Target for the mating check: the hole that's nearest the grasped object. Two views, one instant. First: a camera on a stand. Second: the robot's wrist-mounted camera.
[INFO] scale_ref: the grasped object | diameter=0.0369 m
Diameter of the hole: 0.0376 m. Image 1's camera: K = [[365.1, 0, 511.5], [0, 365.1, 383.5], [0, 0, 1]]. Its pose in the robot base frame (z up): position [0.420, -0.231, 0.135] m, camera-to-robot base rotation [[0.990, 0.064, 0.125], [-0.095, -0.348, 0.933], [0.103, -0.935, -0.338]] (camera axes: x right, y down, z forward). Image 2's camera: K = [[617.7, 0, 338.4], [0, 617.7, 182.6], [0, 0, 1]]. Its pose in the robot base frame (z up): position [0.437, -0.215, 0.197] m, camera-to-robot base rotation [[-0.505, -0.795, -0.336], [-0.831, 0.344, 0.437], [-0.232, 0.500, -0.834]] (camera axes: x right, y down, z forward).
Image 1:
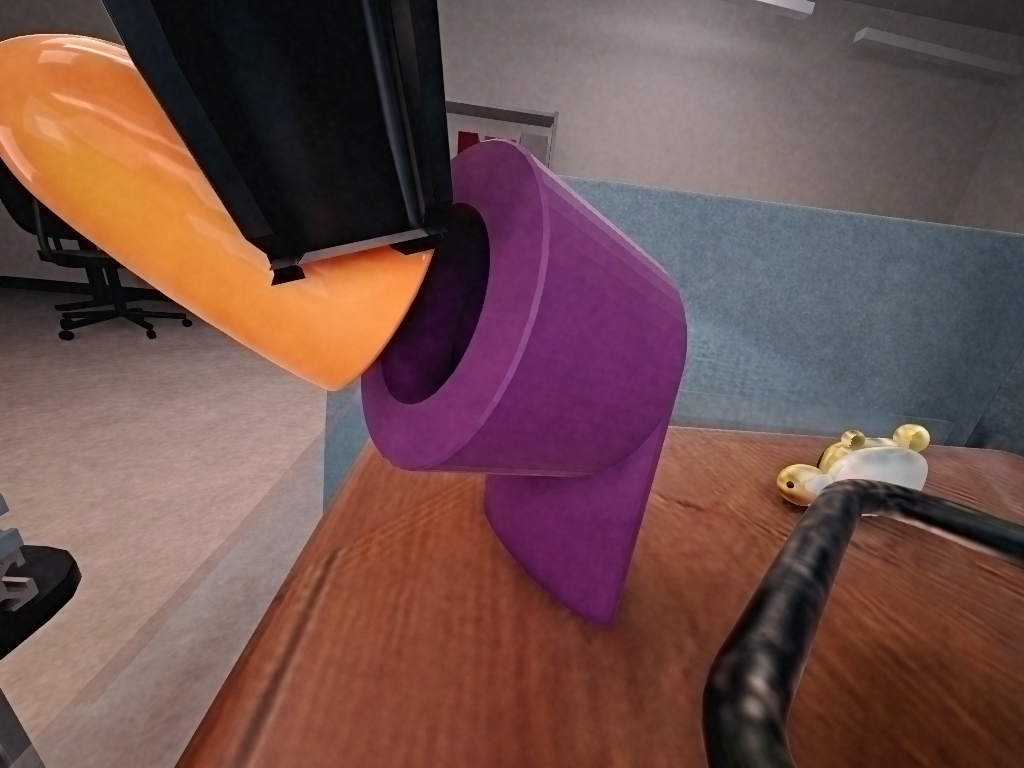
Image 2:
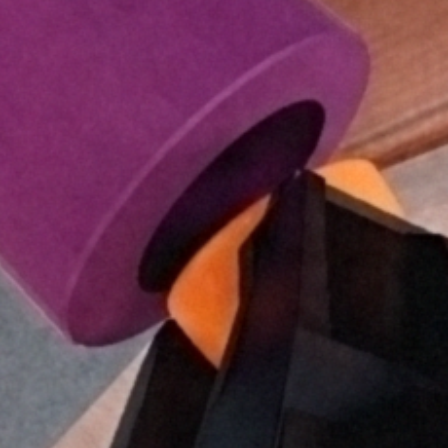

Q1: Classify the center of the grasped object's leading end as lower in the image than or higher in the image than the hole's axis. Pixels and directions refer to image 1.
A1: lower
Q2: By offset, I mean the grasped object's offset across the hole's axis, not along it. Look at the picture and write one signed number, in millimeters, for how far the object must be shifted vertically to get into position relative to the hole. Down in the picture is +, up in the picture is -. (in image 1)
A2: -1.6 mm
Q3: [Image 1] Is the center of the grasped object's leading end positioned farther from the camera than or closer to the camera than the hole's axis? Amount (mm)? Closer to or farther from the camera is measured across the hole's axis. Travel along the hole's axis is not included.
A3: farther, 2.0 mm
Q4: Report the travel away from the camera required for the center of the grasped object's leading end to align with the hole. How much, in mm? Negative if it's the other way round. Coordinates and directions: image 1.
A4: -2.0
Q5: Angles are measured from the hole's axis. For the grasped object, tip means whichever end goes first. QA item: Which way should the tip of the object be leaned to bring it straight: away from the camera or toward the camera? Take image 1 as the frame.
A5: The tip should be leaned 4° away from the camera.
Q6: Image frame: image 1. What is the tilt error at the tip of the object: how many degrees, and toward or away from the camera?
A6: 4° toward the camera
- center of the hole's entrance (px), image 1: [425, 303]
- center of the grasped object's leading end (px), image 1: [385, 298]
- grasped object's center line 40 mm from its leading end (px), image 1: [57, 110]
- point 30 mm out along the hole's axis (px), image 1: [221, 227]
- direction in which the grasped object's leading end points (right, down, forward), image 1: [0.70, 0.38, 0.61]
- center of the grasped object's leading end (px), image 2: [271, 232]
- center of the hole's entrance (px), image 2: [239, 199]
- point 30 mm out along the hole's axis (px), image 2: [388, 339]
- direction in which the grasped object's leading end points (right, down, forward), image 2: [-0.59, -0.75, 0.30]
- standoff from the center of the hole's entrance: 6.5 mm
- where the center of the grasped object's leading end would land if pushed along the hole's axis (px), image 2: [241, 204]
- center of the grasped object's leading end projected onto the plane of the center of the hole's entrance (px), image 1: [418, 310]
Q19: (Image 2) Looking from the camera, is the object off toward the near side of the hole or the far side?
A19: Far side
